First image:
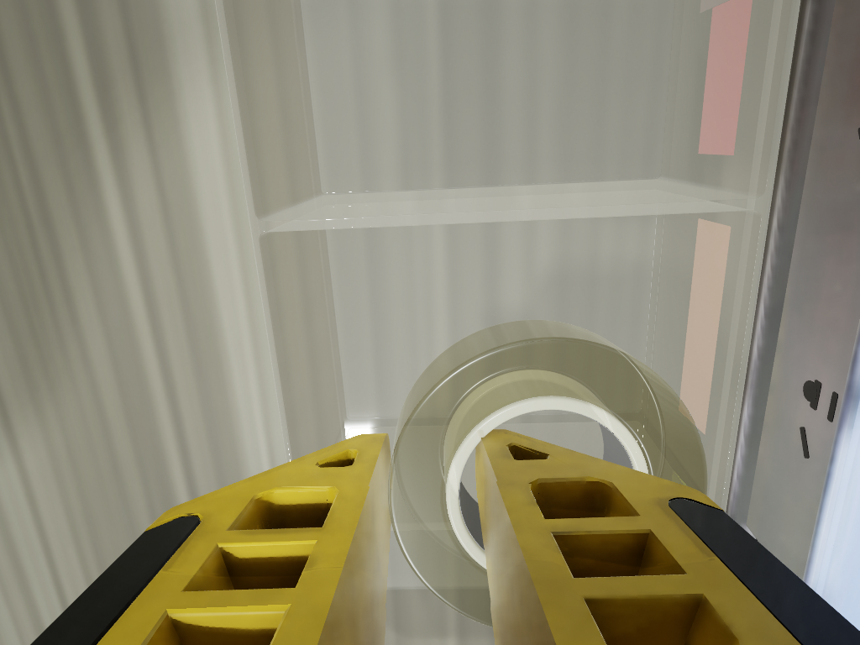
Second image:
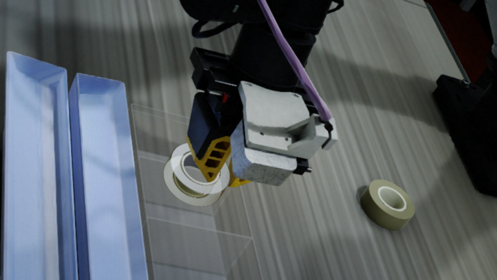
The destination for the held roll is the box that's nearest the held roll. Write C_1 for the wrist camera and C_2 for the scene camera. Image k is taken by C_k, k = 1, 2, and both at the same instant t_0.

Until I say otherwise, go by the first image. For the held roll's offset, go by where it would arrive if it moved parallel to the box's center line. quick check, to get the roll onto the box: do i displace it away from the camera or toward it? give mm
toward the camera, 11.4 mm
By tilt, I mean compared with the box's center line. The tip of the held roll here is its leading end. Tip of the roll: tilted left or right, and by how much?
Left by 5°
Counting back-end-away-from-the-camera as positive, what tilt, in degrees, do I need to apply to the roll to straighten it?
7 degrees
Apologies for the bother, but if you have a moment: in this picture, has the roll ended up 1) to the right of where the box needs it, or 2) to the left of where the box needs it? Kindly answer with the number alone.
1
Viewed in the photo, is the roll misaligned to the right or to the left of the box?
Right
